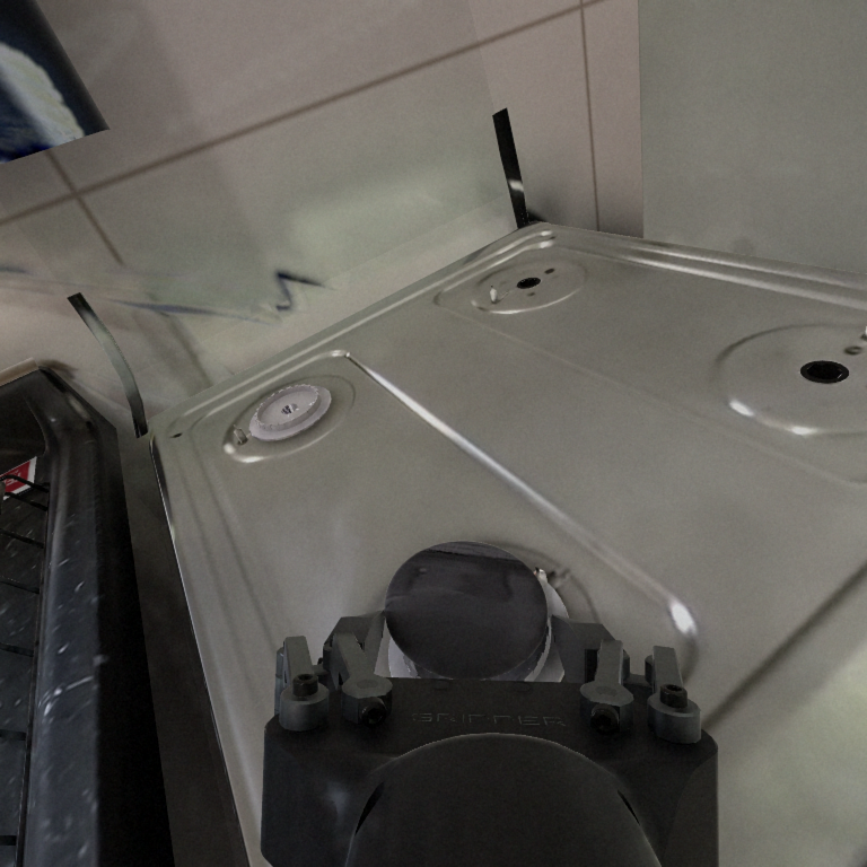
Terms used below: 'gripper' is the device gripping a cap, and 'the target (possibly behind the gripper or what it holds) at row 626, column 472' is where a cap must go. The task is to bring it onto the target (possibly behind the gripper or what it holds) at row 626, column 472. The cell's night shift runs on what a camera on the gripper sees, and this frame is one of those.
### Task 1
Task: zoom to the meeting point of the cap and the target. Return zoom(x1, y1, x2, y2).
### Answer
zoom(250, 490, 590, 830)
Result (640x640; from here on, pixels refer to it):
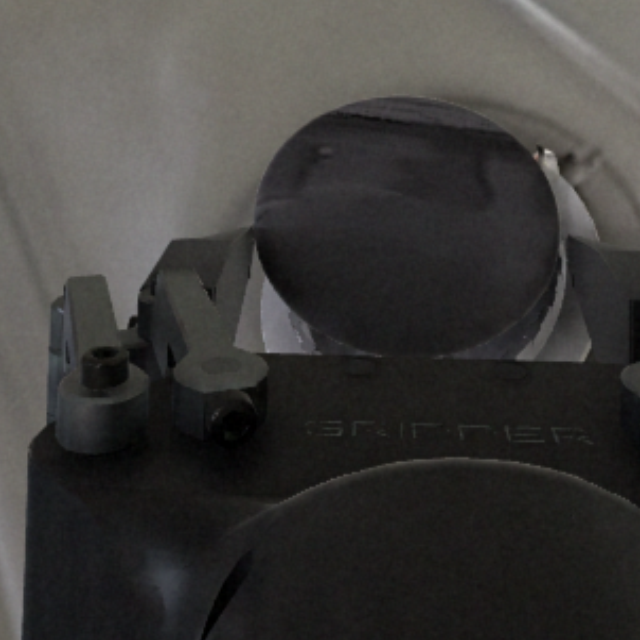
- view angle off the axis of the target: 33°

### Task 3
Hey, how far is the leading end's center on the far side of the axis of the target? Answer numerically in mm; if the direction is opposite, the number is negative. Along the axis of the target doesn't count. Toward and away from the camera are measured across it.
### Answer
3.6

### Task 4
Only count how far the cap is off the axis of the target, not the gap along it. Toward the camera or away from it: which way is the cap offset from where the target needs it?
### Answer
Away
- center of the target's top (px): (419, 256)
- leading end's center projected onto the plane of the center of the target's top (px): (416, 243)
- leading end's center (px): (405, 217)

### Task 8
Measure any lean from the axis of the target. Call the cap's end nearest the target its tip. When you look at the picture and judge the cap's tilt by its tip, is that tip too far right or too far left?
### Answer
The tip is too far left.
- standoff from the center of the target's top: 10.9 mm
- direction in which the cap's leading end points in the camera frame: [0.01, 0.85, 0.52]

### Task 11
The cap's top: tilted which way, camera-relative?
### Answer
Away from the camera.

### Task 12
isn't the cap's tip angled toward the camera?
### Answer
yes
